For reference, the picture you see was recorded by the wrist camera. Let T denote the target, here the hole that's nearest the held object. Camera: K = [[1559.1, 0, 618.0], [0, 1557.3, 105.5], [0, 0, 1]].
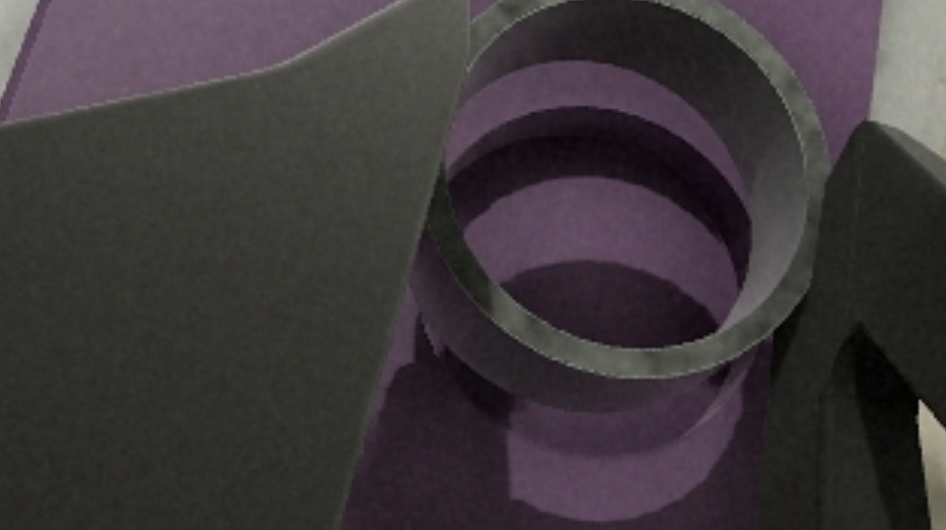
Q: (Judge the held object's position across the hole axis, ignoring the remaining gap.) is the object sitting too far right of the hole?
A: no
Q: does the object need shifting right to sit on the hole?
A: yes
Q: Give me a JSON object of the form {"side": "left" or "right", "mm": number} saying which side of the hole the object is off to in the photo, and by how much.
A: {"side": "left", "mm": 3.5}
